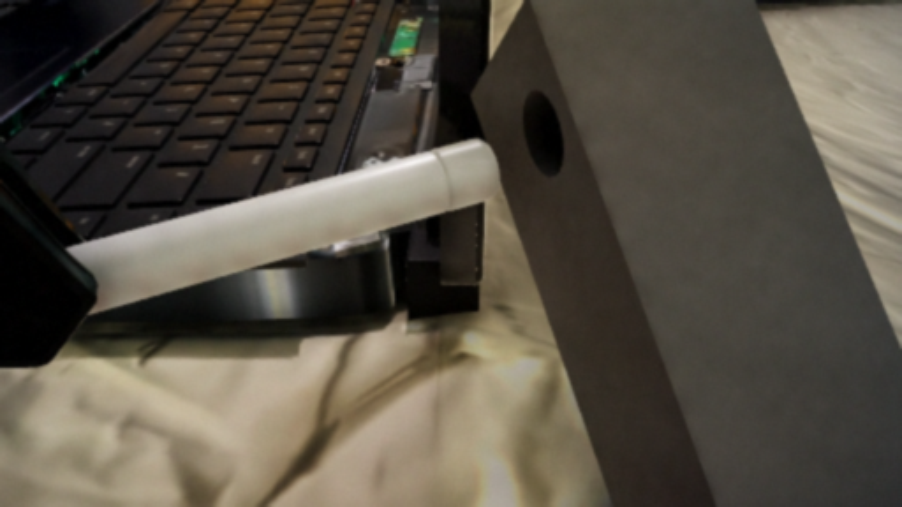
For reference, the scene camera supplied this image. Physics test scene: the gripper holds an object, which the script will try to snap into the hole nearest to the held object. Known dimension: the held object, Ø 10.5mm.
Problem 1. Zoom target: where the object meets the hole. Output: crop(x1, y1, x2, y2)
crop(270, 0, 610, 340)
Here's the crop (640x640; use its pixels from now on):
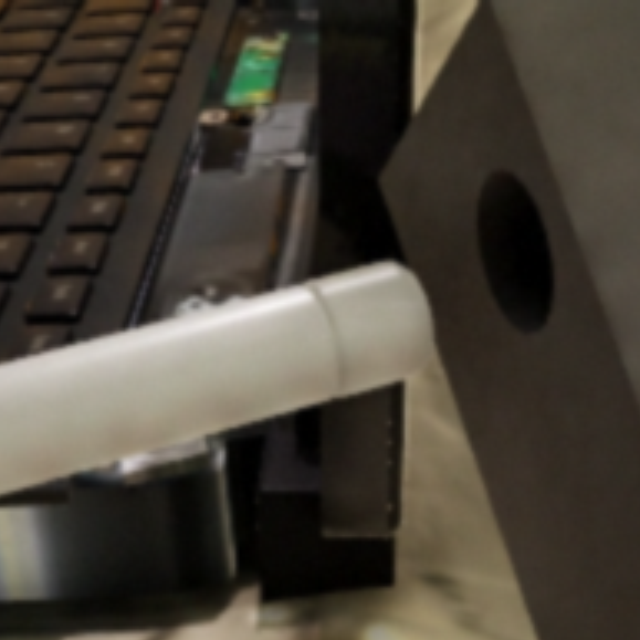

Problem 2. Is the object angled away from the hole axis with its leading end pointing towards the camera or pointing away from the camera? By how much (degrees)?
0.2° towards

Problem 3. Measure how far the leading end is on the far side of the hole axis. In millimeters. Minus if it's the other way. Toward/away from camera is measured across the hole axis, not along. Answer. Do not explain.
3.9

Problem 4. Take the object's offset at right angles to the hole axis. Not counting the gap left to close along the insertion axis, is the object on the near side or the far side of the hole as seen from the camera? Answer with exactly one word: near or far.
far

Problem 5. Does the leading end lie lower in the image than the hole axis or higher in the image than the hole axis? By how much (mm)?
3.2 mm lower

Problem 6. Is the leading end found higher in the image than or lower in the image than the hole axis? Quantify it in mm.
3.2 mm lower

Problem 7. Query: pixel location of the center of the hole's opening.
x=513, y=252

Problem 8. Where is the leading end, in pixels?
x=416, y=313

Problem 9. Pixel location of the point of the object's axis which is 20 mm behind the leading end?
x=204, y=372

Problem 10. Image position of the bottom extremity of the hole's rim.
x=532, y=334

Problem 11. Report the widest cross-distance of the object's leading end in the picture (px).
115

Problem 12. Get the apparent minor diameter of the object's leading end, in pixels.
40

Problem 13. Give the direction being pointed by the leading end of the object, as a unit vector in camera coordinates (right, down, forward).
[0.92, -0.28, 0.28]

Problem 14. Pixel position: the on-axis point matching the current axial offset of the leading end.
x=422, y=274

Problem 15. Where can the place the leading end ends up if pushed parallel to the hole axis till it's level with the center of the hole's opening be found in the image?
x=504, y=292
